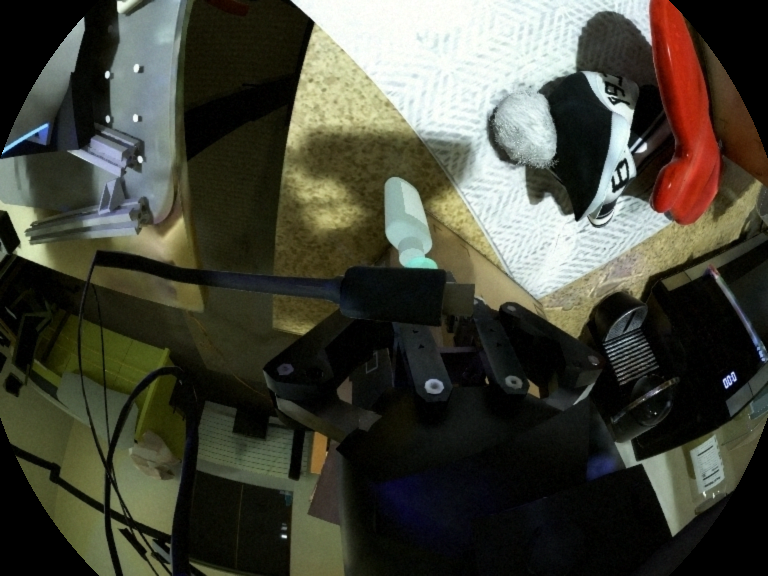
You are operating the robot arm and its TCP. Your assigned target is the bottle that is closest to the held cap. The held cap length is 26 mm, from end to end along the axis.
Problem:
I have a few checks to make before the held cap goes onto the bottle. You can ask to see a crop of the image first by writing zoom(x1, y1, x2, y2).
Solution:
zoom(360, 210, 460, 310)
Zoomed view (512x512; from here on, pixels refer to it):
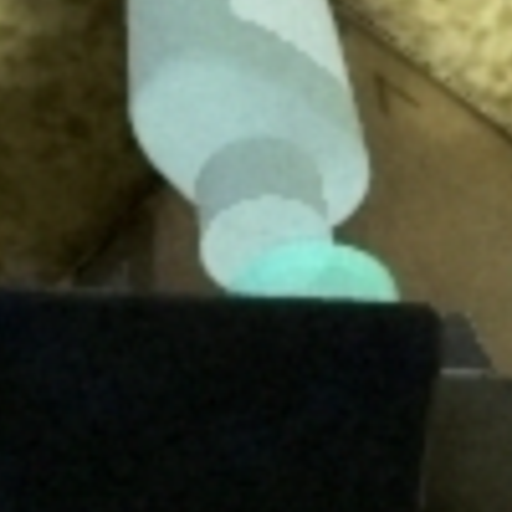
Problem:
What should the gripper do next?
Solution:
Move the held cap 4 mm left. Then slide it straight on.
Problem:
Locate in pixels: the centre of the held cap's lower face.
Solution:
[309, 308]
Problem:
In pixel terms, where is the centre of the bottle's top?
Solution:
[267, 248]
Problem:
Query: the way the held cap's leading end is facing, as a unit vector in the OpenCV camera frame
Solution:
[-0.02, -0.73, 0.68]
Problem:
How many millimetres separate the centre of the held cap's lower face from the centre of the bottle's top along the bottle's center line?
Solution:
13 mm
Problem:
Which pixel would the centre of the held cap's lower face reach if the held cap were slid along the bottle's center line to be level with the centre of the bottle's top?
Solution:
[298, 242]
